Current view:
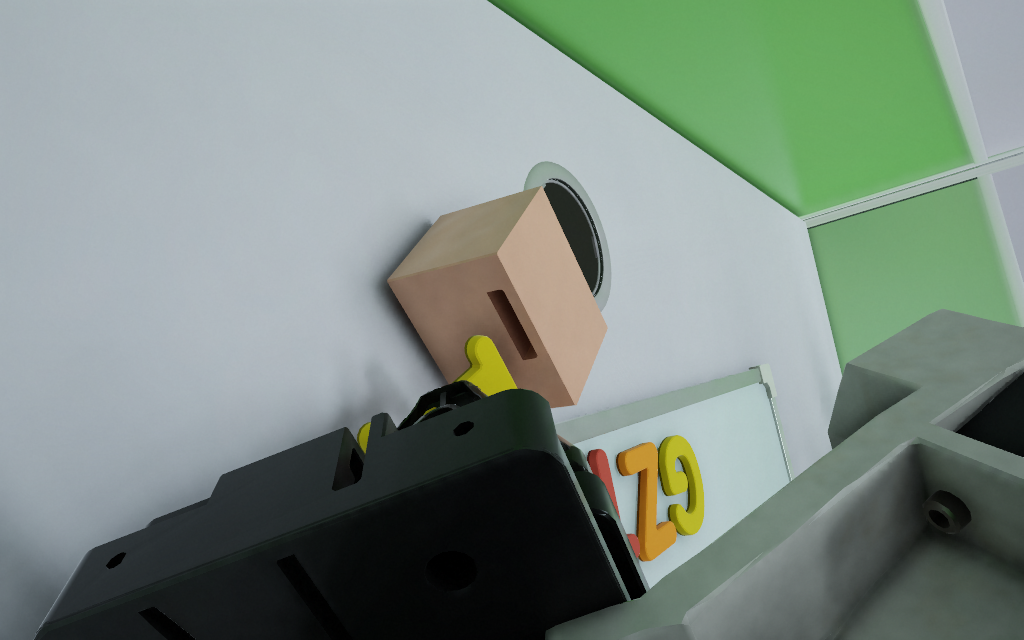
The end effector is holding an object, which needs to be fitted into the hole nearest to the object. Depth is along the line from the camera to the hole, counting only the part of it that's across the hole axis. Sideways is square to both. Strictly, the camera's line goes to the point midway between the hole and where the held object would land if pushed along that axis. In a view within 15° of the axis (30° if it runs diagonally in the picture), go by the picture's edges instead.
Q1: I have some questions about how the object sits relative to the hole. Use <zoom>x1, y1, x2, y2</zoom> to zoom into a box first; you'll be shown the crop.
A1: <zoom>430, 250, 610, 430</zoom>
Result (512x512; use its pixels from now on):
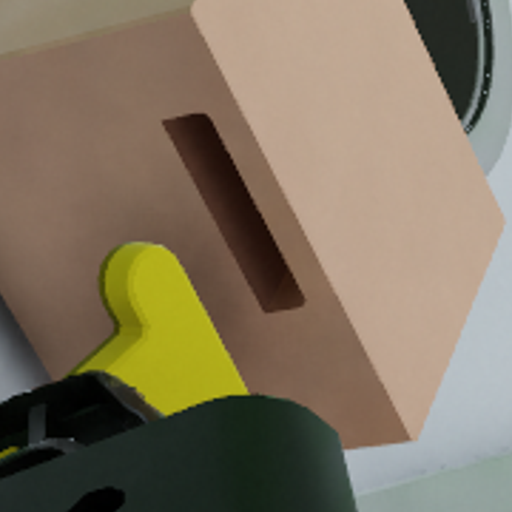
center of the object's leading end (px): (206, 328)
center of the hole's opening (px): (236, 215)
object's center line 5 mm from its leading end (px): (172, 360)
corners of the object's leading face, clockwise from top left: (144, 234), (174, 235), (267, 421), (237, 417)
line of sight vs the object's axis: 60°
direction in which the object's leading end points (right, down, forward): [0.63, -0.56, 0.54]
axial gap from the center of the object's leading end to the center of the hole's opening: 14.9 mm
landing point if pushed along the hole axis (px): (258, 233)

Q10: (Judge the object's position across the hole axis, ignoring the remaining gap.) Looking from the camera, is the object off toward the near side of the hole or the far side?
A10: Far side

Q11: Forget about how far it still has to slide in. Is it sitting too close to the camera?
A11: No

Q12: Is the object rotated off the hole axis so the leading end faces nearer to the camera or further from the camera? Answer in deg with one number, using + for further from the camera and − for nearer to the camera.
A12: -13

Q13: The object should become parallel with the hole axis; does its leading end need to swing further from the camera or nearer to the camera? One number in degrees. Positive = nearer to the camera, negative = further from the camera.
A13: -13

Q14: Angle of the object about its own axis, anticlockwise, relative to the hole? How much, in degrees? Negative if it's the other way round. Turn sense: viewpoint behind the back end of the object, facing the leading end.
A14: +1

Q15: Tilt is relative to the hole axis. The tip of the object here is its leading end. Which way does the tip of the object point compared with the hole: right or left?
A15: Right

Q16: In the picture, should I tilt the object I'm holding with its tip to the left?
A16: Yes
